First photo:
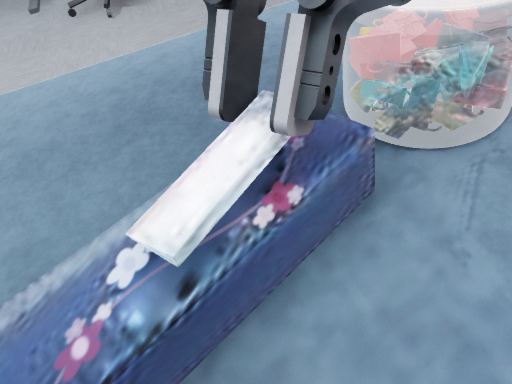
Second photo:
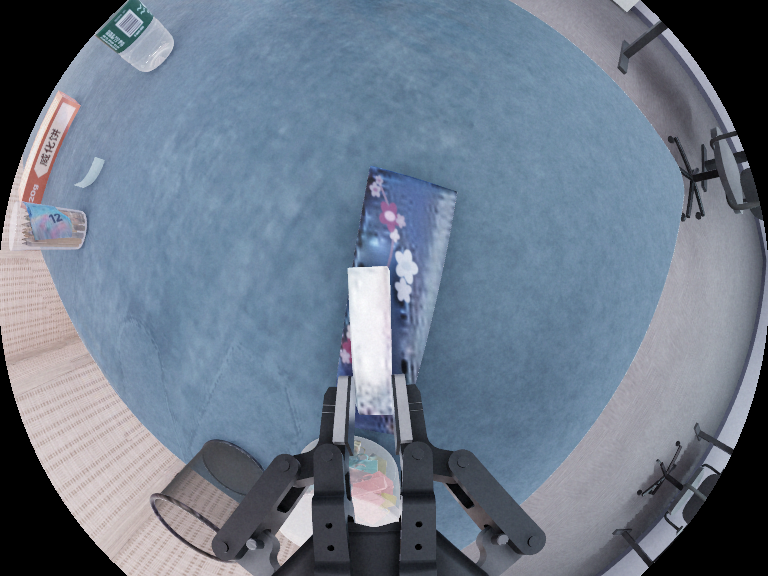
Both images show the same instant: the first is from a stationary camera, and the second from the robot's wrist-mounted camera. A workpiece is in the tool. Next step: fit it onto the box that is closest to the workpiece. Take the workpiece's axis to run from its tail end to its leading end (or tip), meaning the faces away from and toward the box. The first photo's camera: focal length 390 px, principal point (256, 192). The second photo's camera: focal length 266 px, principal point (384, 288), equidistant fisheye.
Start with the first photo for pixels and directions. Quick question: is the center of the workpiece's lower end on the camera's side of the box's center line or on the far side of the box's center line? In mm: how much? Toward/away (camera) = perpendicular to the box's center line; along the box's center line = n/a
far side, 2 mm

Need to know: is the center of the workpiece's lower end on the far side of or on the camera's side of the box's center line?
far side

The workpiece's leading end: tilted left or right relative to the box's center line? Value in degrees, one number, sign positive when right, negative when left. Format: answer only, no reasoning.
1
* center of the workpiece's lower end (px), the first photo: (230, 173)
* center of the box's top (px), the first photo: (198, 223)
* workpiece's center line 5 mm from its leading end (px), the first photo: (227, 162)
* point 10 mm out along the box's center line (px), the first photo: (191, 205)
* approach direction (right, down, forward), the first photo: [0.16, 0.69, 0.70]
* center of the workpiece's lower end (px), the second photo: (371, 342)
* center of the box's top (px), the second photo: (386, 310)
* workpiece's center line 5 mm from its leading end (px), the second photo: (371, 345)
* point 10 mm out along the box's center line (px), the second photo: (387, 313)
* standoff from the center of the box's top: 16 mm
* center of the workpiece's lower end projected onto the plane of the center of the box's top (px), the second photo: (372, 335)
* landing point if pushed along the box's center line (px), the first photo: (239, 204)
